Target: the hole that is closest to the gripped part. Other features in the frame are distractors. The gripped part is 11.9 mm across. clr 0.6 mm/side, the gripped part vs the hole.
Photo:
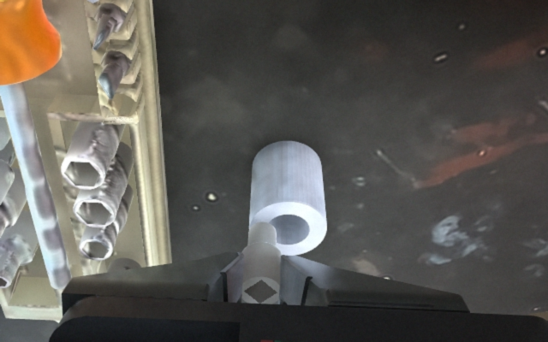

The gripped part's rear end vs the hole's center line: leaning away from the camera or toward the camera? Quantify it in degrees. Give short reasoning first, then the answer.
If it were straight, the gripped part would be seen about 46° from end-on
It's seen about 40° from end-on
Its rear end leans 46 - 40 = 6° toward the camera, so its leading end points away from the camera
Answer: Toward, 6°
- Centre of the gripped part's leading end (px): (262, 231)
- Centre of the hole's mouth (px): (287, 229)
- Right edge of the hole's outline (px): (309, 230)
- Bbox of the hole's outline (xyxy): [266, 214, 309, 244]
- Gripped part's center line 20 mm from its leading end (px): (261, 278)
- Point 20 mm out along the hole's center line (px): (288, 281)
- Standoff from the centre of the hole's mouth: 0.4 mm
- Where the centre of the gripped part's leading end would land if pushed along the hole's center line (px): (262, 230)
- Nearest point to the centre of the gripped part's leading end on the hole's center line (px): (287, 231)
